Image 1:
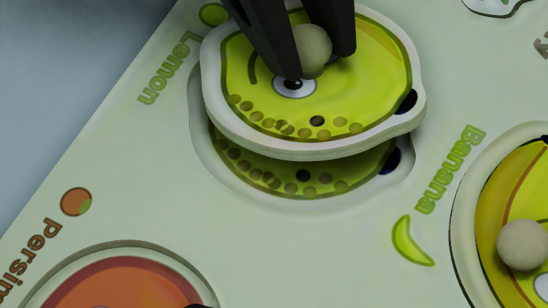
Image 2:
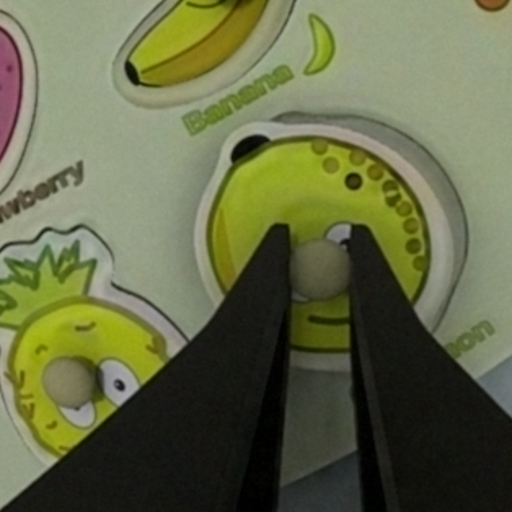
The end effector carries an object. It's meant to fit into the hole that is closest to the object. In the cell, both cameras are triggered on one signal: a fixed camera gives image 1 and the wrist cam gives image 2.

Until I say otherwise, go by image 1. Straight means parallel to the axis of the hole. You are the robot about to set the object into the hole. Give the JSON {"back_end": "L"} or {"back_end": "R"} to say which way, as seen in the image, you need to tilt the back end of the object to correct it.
{"back_end": "R"}
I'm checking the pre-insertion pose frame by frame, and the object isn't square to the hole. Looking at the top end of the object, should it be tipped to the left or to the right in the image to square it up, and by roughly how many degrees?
To the right, about 6.0°
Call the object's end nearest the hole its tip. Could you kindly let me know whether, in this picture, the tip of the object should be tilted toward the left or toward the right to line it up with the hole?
The tip should be tilted toward the left.
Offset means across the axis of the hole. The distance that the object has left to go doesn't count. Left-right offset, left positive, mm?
-2.9 mm
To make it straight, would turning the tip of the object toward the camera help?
No
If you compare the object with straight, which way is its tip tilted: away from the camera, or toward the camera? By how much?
Toward the camera, 10.7 degrees
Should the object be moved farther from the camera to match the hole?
No
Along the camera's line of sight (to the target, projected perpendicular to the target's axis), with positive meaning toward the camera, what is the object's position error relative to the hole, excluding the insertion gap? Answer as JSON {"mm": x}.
{"mm": -5.2}
